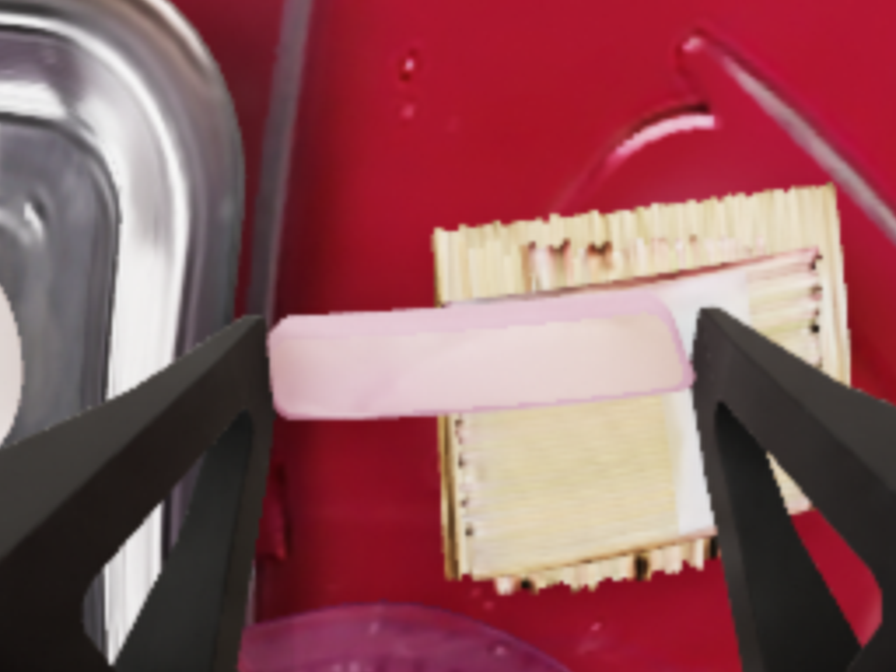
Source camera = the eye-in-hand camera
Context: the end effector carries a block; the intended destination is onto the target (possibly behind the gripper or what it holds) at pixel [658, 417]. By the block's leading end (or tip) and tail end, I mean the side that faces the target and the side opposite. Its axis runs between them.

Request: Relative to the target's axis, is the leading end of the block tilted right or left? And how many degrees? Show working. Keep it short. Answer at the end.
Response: Leading end at (479, 349)
10 mm back along its center line: (477, 371)
If it were straight, that would be at (488, 359)
The difference has a component of 10.7 px left
At about 6.92 px/mm, that's 10.7 / 6.92 = 1.5 mm
Its tail end leans asin(1.5 / 10) = 9° that way, so its leading end points right
=> 9 degrees right
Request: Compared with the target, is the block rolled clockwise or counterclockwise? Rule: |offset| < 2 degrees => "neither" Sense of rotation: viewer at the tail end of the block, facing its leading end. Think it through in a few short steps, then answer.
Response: Across its leading end, its midline runs from (281, 358) to (682, 328)
Matched to the target, that would run from (281, 355) to (682, 331)
So it's rolled about 1° counterclockwise
=> neither
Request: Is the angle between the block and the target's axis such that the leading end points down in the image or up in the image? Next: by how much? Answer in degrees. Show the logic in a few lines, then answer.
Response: Leading end at (479, 349)
10 mm back along its center line: (477, 371)
If it were straight, that would be at (488, 359)
The difference has a component of 11.4 px down in the image
At about 6.72 px/mm, that's 11.4 / 6.72 = 1.7 mm
Its tail end leans asin(1.7 / 10) = 10° that way, so its leading end points up in the image
=> 10 degrees up
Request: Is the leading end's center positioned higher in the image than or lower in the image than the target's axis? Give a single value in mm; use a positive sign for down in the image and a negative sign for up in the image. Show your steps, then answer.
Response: Leading end at (479, 349), target at (658, 417)
Gap along the axis ≈ 7.9 mm
Pushed straight on, it lands at (473, 341)
Its miss has a component of 85.7 px up in the image
Scale that way ≈ 5.64 px/mm
Offset = 85.7 / 5.64 = 15.2 mm
=> -15.2
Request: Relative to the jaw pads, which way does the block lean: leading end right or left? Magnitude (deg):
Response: 1 degree right
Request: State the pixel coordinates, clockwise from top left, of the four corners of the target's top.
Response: (439, 292), (821, 243), (832, 505), (467, 584)
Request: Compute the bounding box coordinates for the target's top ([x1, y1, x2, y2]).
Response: [439, 243, 832, 584]
